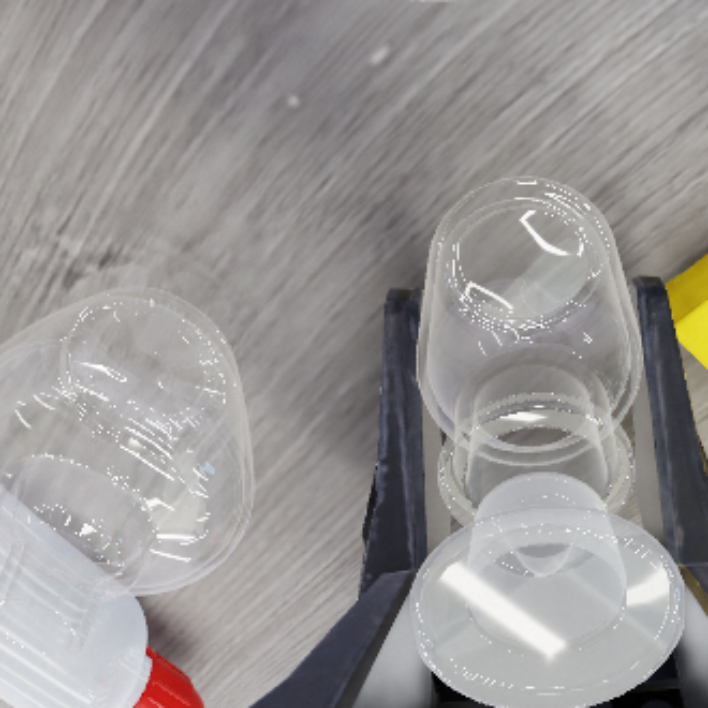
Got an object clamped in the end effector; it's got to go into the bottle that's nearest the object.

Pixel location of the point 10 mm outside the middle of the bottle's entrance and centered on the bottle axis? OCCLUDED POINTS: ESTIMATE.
x=540, y=527
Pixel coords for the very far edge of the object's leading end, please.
x=545, y=577
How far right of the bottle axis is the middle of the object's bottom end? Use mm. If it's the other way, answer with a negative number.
0.2
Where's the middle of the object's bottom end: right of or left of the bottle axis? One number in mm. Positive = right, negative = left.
0.2
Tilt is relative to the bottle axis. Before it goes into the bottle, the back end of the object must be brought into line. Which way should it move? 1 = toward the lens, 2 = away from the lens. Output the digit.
2
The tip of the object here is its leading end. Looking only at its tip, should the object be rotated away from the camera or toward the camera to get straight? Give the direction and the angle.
Toward the camera, 9°
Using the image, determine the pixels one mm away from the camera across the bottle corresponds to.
4.3
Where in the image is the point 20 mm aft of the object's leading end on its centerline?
x=547, y=617
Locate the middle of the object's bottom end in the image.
x=541, y=527
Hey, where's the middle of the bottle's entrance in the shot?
x=537, y=483
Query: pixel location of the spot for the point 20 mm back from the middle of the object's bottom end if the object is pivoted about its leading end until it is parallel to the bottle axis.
x=549, y=630
